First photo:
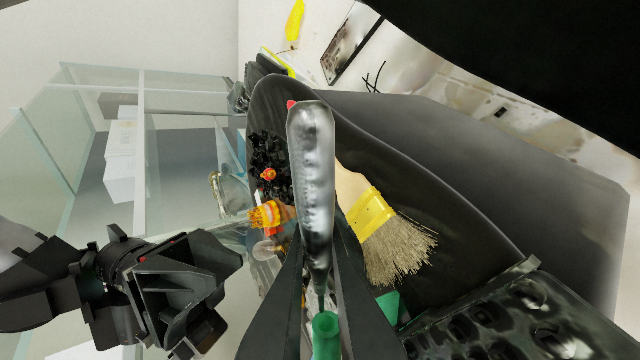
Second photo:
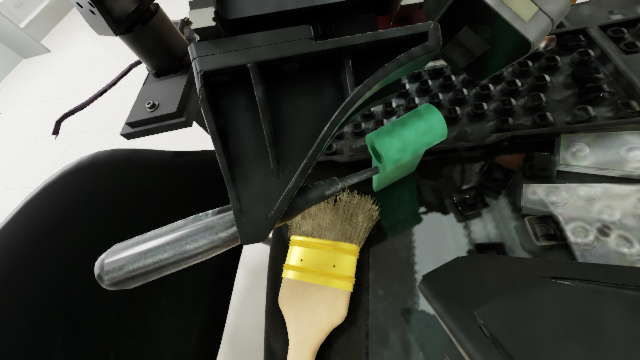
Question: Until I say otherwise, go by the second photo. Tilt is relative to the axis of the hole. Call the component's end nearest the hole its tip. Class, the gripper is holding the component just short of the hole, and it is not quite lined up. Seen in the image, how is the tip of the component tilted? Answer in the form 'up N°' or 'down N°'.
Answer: down 8°

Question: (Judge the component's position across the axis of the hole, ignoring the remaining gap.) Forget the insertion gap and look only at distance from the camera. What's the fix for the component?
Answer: Move it away from the camera.

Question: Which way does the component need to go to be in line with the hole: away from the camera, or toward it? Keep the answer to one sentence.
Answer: It needs to go away from the camera.

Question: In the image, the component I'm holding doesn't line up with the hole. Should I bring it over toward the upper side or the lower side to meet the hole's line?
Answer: upper

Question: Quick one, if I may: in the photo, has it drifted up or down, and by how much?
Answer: Down, 8.2 mm
